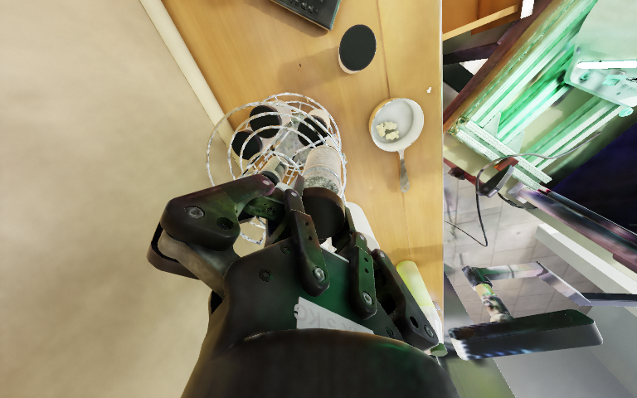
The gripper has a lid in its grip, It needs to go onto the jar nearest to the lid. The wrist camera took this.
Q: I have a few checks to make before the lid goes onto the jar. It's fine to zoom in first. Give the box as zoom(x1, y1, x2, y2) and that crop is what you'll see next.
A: zoom(260, 150, 370, 260)
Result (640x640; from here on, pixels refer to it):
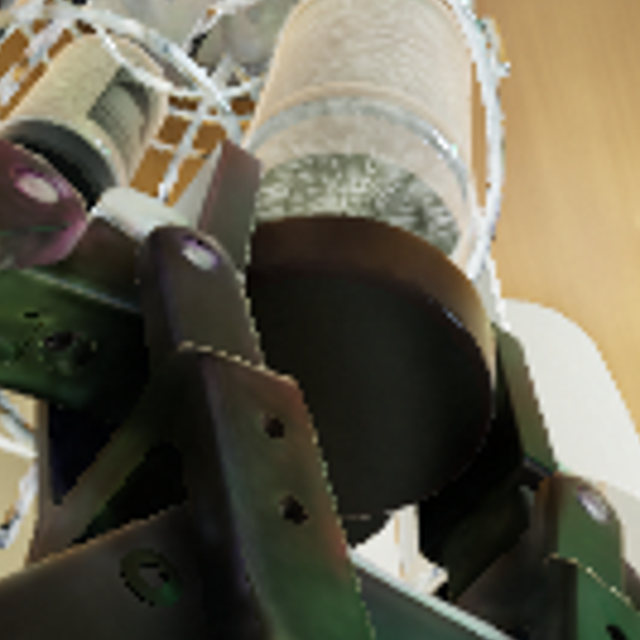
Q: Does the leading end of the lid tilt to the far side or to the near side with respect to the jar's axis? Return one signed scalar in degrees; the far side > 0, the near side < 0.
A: -3
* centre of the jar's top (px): x=348, y=220
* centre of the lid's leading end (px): x=335, y=345
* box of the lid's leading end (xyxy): [181, 211, 492, 459]
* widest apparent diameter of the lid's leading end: 313 px
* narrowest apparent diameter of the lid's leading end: 245 px
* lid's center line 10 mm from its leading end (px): x=328, y=391
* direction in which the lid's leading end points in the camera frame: [0.09, -0.57, 0.82]
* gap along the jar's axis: 36.2 mm
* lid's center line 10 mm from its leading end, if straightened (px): x=329, y=388
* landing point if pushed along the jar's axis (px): x=353, y=223
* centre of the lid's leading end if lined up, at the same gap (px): x=328, y=343
